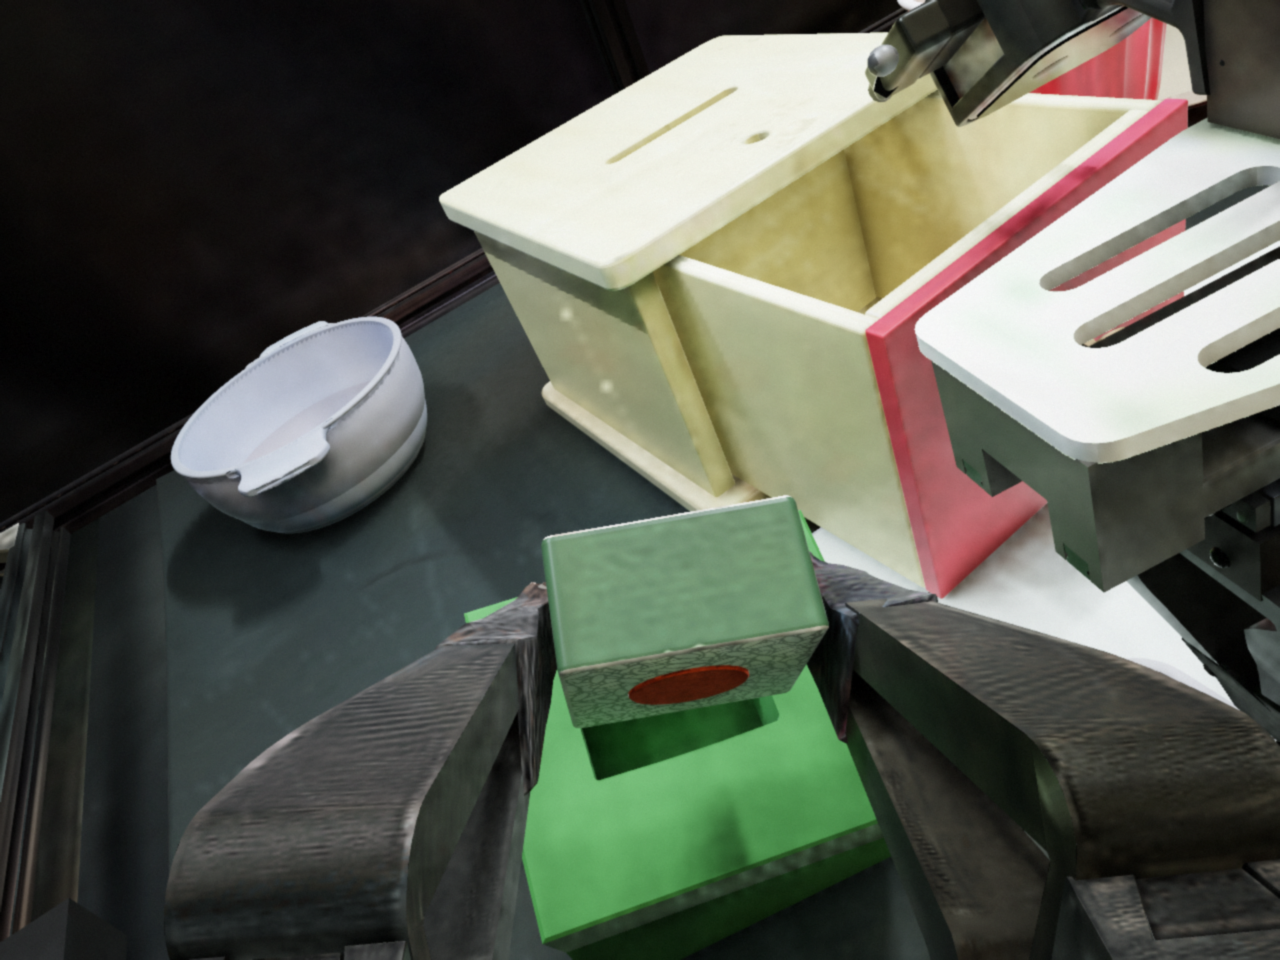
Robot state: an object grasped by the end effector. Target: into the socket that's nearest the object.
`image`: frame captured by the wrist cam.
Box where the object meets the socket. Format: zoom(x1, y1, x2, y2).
zoom(470, 510, 840, 880)
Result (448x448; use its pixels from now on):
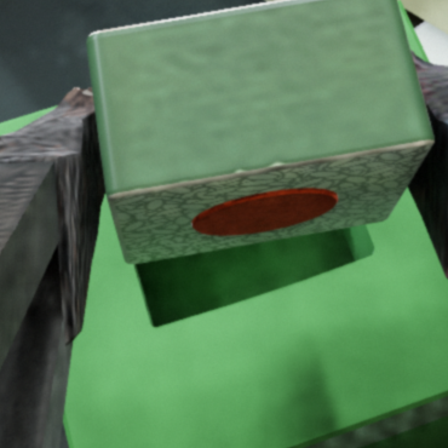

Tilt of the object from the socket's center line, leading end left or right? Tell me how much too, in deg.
Left, 1°

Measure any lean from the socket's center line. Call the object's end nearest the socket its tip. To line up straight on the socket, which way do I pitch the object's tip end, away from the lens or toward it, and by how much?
Toward the lens, 4°

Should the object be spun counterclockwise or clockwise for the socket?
Counterclockwise

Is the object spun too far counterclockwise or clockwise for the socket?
Clockwise

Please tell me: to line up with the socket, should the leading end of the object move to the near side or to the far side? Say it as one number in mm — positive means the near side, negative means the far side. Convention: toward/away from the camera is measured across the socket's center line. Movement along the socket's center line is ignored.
-0.3

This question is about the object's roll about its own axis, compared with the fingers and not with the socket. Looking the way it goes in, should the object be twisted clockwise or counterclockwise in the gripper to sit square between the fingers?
It should be twisted clockwise in the gripper.

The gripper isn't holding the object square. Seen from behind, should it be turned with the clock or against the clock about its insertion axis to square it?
It should be turned with the clock.

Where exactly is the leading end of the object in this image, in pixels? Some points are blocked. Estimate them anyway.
(244, 169)

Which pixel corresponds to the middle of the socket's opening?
(243, 226)

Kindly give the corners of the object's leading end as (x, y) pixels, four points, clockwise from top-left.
(105, 120), (354, 78), (388, 221), (125, 268)

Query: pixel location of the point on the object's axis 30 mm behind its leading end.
(249, 103)

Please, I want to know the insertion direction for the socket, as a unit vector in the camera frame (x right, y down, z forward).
[0.03, 0.50, 0.87]

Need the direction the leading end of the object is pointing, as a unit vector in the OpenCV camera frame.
[0.01, 0.43, 0.90]

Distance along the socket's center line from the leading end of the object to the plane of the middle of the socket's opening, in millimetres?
29.5 mm

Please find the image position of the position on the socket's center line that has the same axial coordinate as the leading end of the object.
(243, 168)

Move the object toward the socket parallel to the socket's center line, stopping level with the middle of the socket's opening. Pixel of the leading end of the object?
(244, 228)
